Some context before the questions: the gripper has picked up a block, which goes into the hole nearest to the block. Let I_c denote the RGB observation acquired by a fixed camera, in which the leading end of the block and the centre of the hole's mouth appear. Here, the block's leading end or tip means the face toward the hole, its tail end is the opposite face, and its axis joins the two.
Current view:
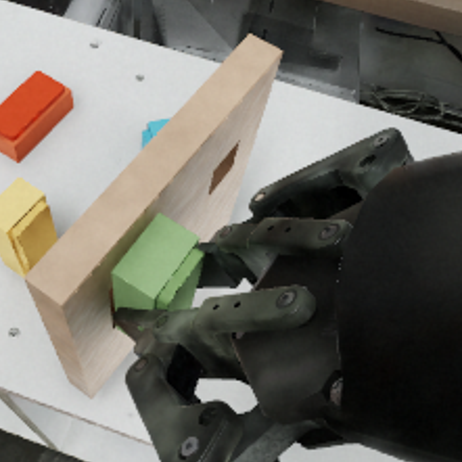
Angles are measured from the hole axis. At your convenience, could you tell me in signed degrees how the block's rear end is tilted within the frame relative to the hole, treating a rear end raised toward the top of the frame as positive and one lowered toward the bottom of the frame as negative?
+2°
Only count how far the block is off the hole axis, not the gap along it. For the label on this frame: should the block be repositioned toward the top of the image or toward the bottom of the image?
Bottom
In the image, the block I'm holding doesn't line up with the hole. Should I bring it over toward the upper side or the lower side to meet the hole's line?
lower
